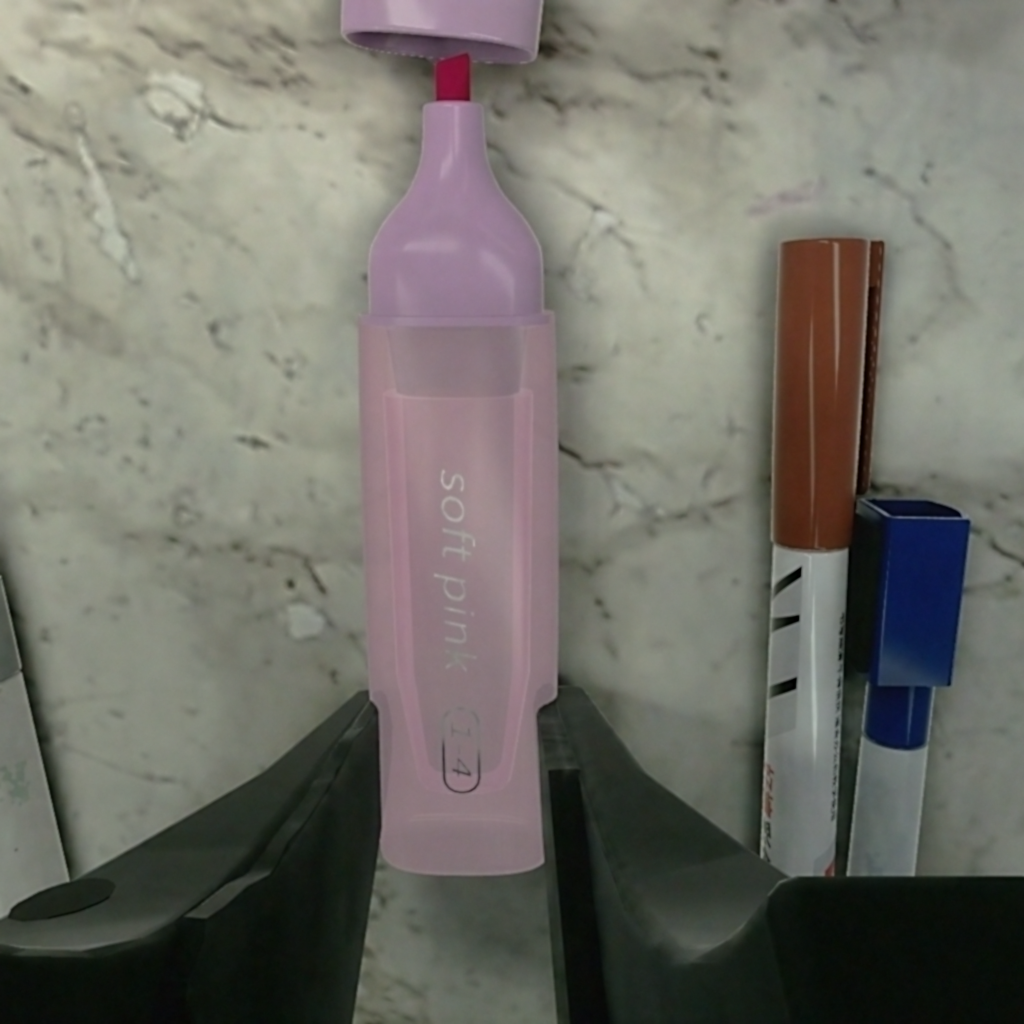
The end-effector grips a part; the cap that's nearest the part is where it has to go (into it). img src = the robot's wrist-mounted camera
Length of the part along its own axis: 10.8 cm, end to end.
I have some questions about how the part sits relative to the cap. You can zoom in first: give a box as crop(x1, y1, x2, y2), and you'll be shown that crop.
crop(280, 0, 630, 350)
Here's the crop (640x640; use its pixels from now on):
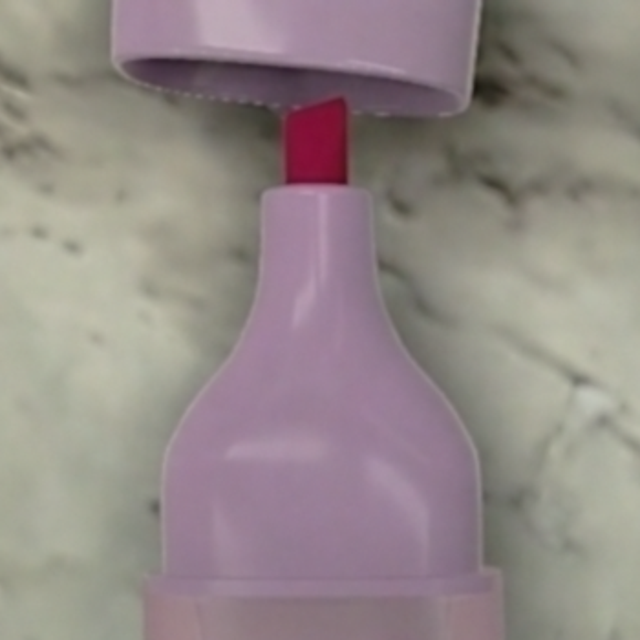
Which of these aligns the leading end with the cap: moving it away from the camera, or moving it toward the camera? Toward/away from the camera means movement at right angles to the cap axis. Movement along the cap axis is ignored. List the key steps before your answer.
Leading end at (315, 95), cap at (293, 86)
Gap along the axis ≈ 1.1 mm
Pushed straight in, it lands at (316, 77)
Its miss has a component of 11.9 px toward the camera
Scale that way ≈ 2.94 px/mm
Offset = 11.9 / 2.94 = 4.0 mm
Answer: away
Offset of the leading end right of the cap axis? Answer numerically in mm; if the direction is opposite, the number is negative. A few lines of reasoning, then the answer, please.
Leading end at (315, 95), cap at (293, 86)
Gap along the axis ≈ 1.1 mm
Pushed straight in, it lands at (316, 77)
Its miss has a component of 22.9 px right
Scale that way ≈ 15.32 px/mm
Offset = 22.9 / 15.32 = 1.5 mm
Answer: 1.5
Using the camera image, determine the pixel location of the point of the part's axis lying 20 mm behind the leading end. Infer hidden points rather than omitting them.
(321, 416)
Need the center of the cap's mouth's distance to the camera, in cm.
13.6 cm
